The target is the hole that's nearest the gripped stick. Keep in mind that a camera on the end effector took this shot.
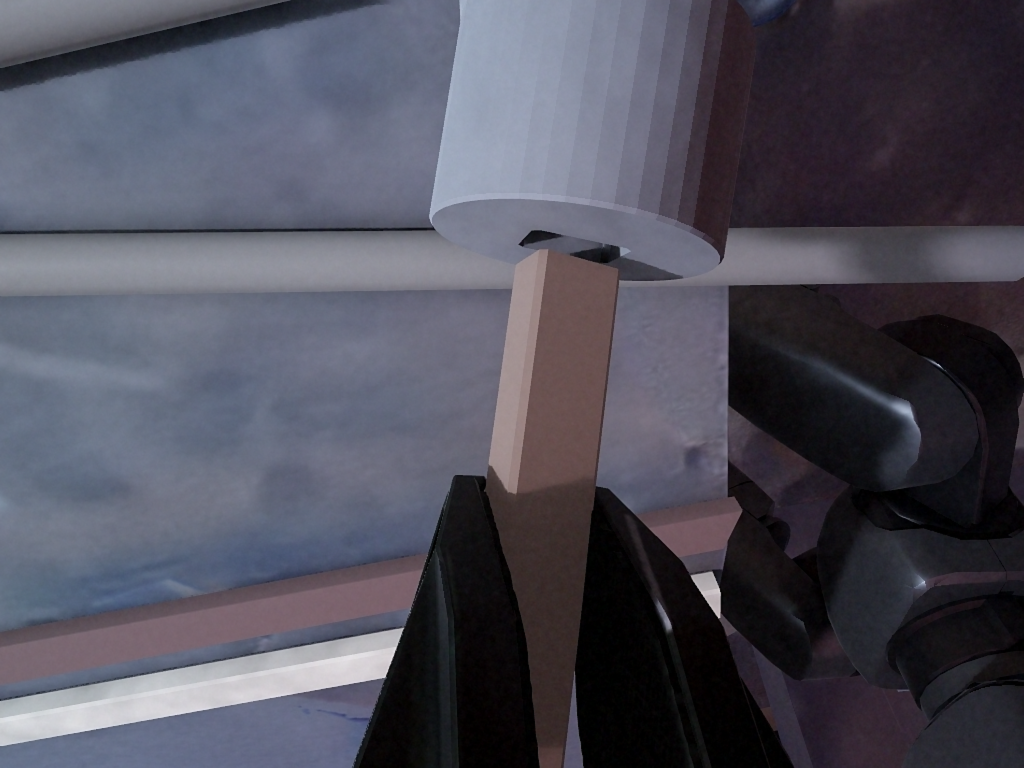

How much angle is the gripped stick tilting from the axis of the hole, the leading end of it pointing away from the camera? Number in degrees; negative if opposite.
7
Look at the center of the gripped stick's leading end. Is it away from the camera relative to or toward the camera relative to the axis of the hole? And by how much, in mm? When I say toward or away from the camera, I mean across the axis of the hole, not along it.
Away, 2 mm
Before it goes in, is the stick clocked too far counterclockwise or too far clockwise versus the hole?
clockwise
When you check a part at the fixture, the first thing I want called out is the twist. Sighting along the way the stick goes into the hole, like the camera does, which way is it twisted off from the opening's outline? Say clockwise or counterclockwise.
clockwise
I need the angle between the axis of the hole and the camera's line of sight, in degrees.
76°
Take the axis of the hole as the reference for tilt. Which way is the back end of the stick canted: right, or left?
It's canted right.
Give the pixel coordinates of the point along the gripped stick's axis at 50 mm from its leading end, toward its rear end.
(526, 592)
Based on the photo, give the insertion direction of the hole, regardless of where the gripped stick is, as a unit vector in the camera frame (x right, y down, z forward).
[0.16, -0.99, 0.01]
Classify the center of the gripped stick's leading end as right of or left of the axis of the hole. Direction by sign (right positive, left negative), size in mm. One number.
0
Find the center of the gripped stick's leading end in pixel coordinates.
(567, 268)
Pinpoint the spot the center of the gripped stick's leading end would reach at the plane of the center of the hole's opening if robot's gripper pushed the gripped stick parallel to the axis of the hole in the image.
(570, 250)
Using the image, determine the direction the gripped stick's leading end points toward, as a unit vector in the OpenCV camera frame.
[0.13, -0.98, 0.13]
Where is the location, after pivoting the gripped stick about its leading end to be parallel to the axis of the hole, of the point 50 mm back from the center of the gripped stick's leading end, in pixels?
(517, 581)
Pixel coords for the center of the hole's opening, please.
(572, 247)
